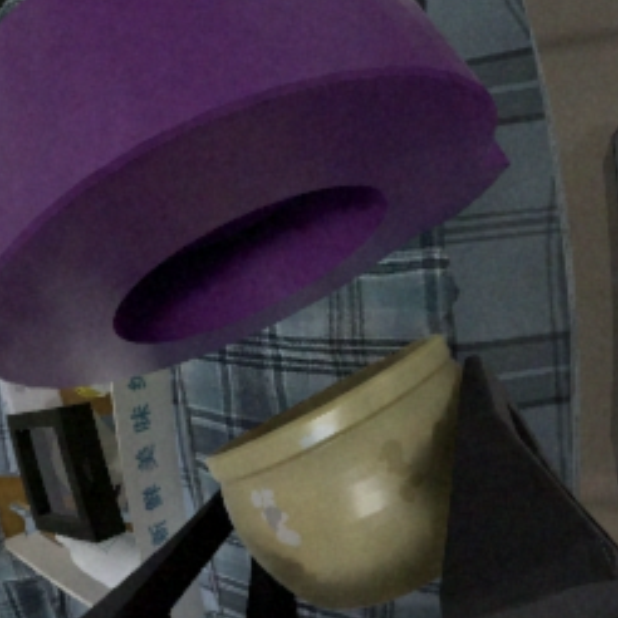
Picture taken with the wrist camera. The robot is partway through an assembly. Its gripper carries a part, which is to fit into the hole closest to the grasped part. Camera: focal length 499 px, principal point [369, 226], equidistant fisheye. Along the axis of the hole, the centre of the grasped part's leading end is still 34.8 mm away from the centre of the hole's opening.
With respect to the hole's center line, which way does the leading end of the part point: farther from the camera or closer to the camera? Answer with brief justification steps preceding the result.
If it were straight, the part would be seen about 89° from end-on
It's seen about 93° from end-on
Its back end leans 93 - 89 = 4° farther from the camera, so its leading end points closer to the camera
Answer: Closer

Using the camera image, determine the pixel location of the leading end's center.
[321, 396]

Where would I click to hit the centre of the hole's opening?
[256, 275]

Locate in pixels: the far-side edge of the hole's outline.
[271, 305]

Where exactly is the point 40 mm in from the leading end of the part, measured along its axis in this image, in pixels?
[395, 519]

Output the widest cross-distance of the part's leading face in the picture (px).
268 px

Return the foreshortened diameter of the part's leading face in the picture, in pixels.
16 px

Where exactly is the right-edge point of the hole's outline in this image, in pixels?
[386, 211]

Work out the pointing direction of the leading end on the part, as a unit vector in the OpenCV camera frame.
[-0.49, -0.85, 0.20]

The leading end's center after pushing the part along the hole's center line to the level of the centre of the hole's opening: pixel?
[262, 284]
